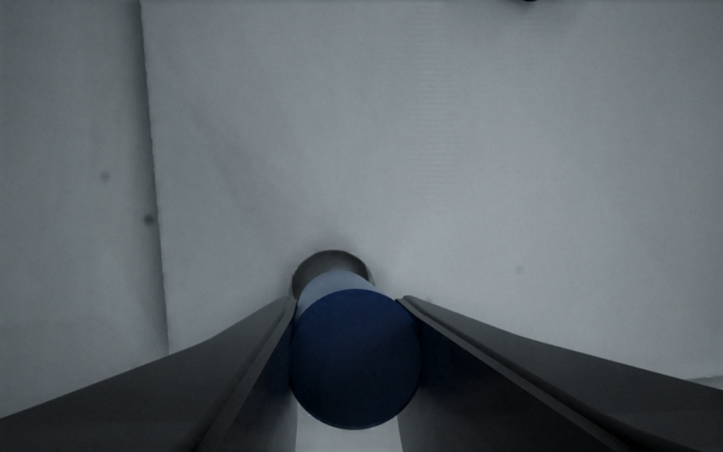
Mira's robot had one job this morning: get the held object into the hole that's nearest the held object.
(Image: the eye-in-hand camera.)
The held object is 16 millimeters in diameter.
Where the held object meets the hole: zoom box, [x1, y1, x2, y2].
[230, 162, 520, 452]
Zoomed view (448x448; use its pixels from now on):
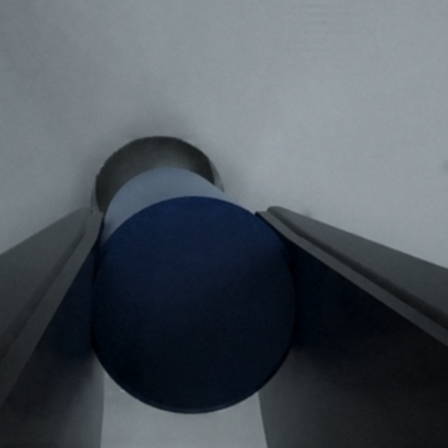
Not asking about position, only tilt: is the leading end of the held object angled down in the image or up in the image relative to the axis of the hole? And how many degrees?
3° down
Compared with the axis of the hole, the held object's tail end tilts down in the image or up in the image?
Up
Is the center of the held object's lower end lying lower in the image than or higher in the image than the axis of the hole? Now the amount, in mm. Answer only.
3.2 mm lower
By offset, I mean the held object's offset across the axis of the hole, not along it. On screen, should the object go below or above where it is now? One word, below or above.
above
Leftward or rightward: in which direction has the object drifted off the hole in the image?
Rightward
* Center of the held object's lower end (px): (168, 231)
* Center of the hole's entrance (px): (158, 202)
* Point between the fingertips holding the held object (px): (171, 242)
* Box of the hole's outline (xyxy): [92, 137, 223, 268]
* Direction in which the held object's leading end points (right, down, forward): [-0.07, 0.03, 1.00]
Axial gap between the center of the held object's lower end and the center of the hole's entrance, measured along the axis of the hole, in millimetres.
Can't tell exactly when looking along the axis: probably 0 to 8 mm. A side view would help.
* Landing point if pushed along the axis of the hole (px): (167, 227)
